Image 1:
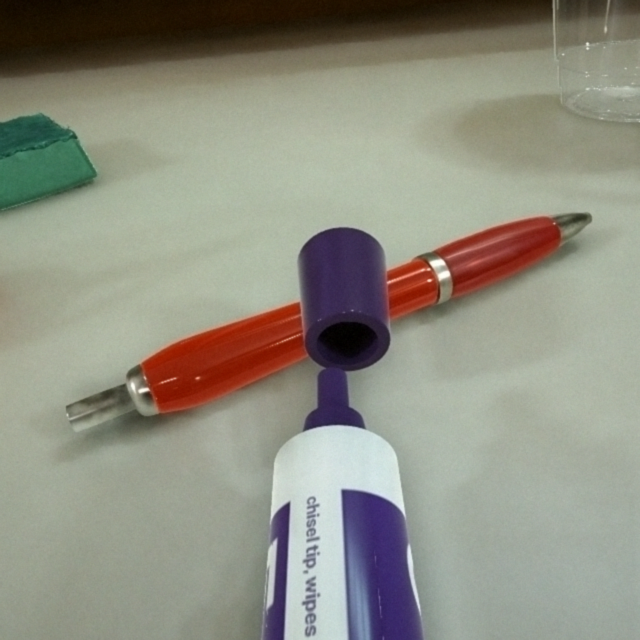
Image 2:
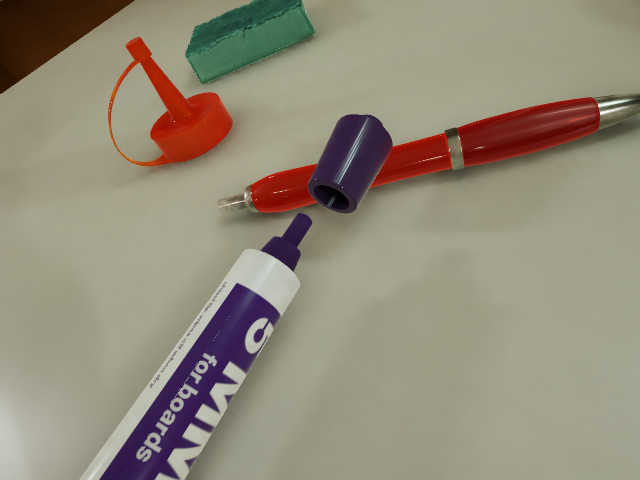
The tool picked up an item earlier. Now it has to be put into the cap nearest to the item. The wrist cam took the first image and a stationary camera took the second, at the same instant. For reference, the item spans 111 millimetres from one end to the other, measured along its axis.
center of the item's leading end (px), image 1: (331, 370)
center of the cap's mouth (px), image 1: (347, 344)
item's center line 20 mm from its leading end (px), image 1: (335, 470)
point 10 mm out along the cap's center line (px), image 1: (350, 387)
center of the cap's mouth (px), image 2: (331, 197)
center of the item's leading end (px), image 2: (308, 213)
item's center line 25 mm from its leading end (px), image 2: (259, 287)
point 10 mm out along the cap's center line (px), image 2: (316, 226)
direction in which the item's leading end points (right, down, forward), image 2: [0.47, -0.77, 0.43]
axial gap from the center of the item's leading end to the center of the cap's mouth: 7.8 mm
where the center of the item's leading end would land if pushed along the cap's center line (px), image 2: (320, 192)
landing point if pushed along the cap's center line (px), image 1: (330, 337)
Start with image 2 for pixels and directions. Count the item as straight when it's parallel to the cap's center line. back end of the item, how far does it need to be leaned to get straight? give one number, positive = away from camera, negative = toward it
+4°
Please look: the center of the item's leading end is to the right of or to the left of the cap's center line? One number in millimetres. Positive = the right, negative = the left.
-3.6
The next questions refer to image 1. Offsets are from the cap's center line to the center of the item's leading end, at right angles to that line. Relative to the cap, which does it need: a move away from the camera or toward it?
away
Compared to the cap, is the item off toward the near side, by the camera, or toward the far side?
Toward the near side, 2.1 mm.
